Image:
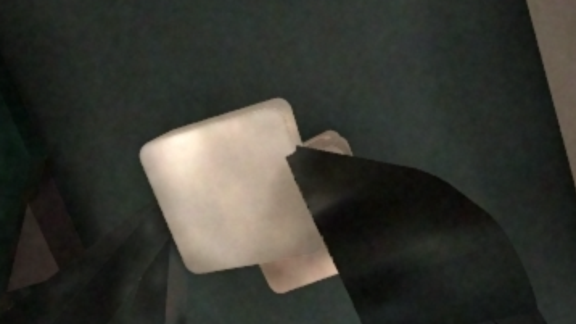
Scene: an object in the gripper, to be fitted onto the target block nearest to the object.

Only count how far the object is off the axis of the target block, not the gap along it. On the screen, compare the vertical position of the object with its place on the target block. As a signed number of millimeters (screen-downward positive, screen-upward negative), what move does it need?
+16.2 mm
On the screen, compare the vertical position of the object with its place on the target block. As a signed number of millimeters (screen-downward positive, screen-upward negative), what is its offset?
-16.2 mm
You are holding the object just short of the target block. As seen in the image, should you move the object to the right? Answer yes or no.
Yes
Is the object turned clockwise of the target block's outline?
Yes.
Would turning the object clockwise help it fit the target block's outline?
No.
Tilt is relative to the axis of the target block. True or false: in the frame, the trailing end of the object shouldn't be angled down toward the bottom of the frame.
True
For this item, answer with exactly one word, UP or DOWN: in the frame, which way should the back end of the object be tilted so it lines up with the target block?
UP
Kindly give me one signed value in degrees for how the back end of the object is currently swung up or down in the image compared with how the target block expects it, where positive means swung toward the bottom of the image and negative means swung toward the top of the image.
+3°
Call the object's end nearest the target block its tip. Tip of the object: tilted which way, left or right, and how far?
7° to the left
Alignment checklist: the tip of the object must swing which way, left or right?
right
